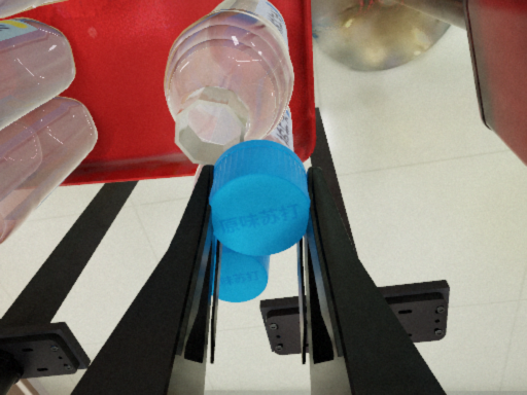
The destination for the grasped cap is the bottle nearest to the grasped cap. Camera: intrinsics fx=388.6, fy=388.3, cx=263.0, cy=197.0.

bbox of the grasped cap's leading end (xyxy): [210, 139, 306, 220]
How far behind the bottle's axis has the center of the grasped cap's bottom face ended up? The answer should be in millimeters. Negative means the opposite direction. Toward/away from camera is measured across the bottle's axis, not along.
5.7
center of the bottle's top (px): [209, 135]
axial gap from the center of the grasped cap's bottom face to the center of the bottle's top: 14.9 mm
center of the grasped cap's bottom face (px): [258, 182]
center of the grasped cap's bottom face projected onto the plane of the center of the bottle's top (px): [260, 162]
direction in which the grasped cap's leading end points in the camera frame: [-0.02, -0.57, 0.82]
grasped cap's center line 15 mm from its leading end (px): [259, 210]
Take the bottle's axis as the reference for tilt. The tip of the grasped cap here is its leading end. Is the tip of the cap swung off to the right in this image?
No.
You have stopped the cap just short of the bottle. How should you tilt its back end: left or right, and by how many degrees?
Left, 4°
